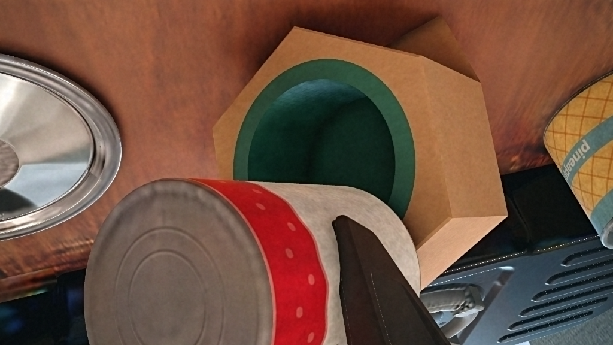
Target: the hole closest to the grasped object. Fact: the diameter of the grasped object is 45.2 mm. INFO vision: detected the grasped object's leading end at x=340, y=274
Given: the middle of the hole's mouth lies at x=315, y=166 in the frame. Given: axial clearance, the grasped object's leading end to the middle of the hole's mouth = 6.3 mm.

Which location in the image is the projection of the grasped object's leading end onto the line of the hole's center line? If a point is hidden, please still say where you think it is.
x=302, y=165

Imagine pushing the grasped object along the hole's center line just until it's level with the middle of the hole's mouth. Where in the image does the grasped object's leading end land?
x=352, y=272

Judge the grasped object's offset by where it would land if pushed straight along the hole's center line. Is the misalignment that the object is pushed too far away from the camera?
No

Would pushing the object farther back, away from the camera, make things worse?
No

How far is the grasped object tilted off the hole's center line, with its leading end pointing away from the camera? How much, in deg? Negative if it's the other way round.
1

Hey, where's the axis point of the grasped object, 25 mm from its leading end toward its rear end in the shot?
x=283, y=284

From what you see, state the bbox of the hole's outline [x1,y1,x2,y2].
[247, 79, 394, 255]

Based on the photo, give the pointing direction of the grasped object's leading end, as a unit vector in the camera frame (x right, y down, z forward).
[0.55, 0.04, 0.83]

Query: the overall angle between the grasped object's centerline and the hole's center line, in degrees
1 degree
